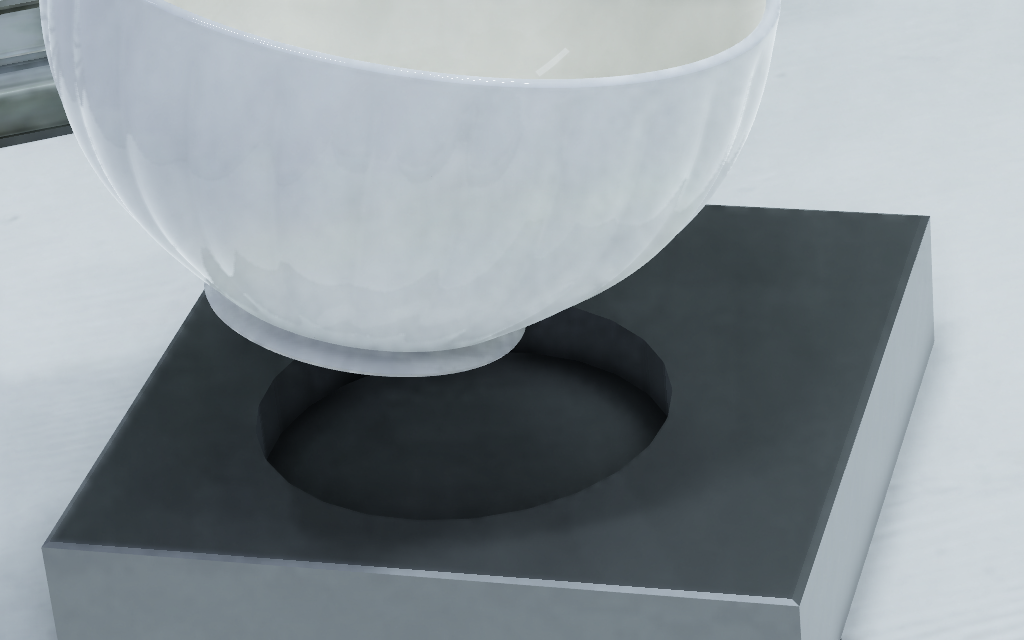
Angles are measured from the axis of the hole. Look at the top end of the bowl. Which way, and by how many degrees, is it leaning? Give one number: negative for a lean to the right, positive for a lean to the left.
-13°
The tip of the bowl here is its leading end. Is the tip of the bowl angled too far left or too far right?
Too far left
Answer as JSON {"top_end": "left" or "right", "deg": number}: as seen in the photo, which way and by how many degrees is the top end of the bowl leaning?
{"top_end": "right", "deg": 13}
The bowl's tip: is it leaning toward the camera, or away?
toward
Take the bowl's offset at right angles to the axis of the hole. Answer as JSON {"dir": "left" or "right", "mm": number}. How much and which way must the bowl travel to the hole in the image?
{"dir": "right", "mm": 15}
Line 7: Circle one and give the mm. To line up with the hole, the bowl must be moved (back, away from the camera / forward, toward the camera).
Forward, toward the camera, 2 mm
